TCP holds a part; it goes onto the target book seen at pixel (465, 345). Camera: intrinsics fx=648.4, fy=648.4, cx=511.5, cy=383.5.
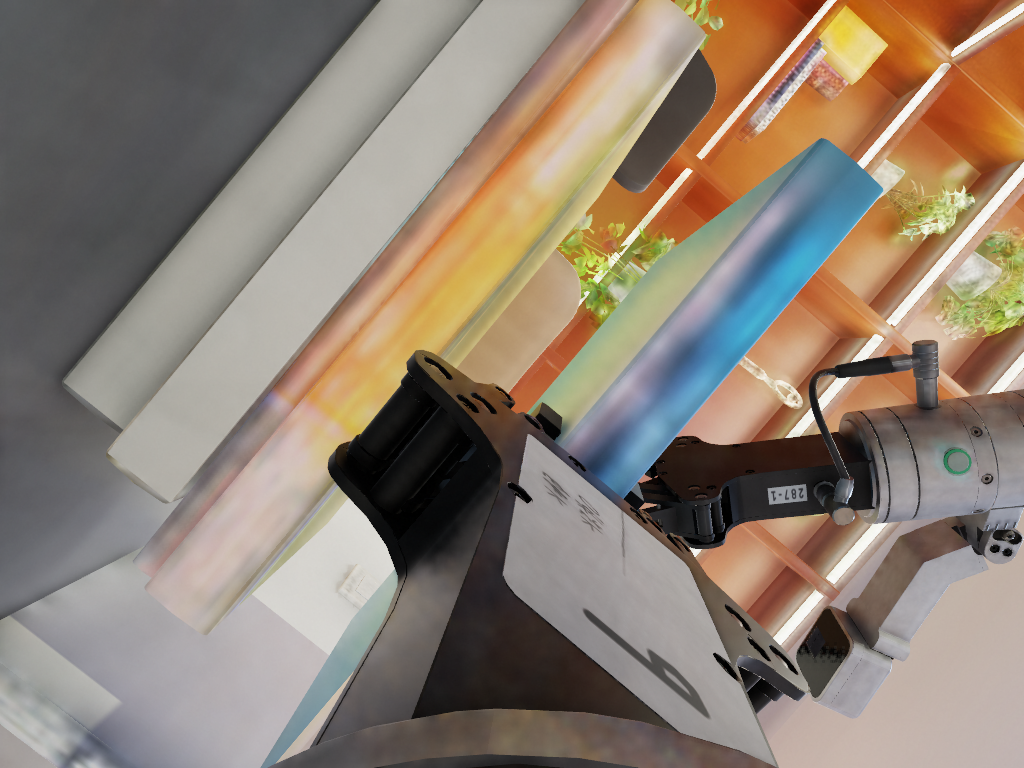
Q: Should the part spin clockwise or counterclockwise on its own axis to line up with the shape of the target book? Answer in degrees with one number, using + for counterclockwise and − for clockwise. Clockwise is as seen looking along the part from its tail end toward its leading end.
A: -3

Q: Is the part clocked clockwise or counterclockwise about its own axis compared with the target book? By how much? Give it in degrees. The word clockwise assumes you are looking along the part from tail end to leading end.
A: counterclockwise, 3°

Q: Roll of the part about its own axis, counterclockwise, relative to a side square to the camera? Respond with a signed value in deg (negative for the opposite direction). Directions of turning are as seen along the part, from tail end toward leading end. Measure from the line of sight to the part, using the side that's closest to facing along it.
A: 5

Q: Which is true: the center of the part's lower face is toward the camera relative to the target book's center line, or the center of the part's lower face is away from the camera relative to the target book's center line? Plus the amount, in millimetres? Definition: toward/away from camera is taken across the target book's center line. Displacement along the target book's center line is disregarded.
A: Unclear from this view: probably between 23.0 mm toward and 0.0 mm. A closer look or another angle would help.

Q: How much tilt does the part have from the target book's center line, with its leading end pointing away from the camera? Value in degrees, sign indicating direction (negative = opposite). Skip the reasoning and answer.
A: 1

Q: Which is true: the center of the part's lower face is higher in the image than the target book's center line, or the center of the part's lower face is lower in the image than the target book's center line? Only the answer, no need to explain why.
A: lower

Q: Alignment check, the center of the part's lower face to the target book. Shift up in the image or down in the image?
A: up

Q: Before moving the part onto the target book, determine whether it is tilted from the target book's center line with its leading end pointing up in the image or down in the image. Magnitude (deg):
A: up, 1°

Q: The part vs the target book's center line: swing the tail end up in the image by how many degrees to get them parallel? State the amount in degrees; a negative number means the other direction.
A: 1

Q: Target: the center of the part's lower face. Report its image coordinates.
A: (505, 461)

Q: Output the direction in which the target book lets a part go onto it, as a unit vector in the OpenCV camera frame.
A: [-0.77, -0.64, -0.04]

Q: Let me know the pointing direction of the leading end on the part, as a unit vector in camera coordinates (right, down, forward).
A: [-0.76, -0.65, -0.02]

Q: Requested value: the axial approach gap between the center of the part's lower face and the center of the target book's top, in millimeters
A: 38.4 mm

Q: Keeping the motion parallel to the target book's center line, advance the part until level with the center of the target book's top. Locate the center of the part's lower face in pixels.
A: (422, 394)

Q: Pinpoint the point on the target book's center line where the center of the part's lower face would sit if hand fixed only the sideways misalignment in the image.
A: (542, 409)

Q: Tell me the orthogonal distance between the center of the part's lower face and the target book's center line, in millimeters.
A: 27.0 mm
